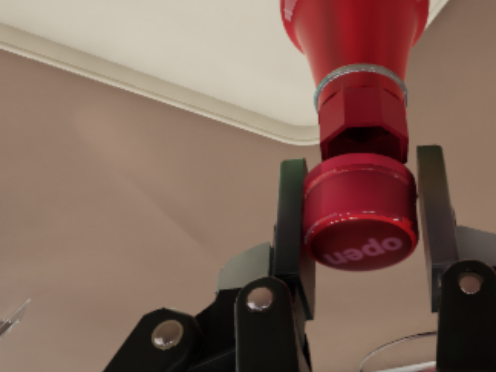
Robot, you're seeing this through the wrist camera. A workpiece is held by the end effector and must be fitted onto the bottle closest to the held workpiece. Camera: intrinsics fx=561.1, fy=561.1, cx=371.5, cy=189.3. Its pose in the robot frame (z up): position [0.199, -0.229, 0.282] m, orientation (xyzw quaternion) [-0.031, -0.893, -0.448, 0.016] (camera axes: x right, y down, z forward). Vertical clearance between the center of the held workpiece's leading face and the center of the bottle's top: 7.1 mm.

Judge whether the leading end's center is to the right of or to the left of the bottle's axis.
Left
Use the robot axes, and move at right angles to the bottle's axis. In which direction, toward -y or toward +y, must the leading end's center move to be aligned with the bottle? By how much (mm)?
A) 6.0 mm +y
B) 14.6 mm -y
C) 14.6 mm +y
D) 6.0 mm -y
D
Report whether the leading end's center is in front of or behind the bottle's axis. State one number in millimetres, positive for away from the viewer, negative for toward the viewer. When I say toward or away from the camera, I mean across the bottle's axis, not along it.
6.0
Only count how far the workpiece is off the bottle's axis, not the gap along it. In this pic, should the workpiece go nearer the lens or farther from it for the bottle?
Nearer
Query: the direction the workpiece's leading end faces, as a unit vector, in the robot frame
[-0.02, 0.00, -1.00]
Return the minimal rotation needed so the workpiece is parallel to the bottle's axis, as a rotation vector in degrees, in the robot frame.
[0, -1, 0]
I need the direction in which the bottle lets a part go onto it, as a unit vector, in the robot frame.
[0.00, 0.00, -1.00]
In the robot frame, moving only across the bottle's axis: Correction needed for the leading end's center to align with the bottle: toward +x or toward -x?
-x
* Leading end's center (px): (359, 189)
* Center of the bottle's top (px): (364, 152)
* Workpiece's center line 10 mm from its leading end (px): (360, 221)
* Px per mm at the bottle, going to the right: 3.9
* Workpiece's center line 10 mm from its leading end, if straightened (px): (361, 221)
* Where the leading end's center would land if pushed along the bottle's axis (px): (358, 168)
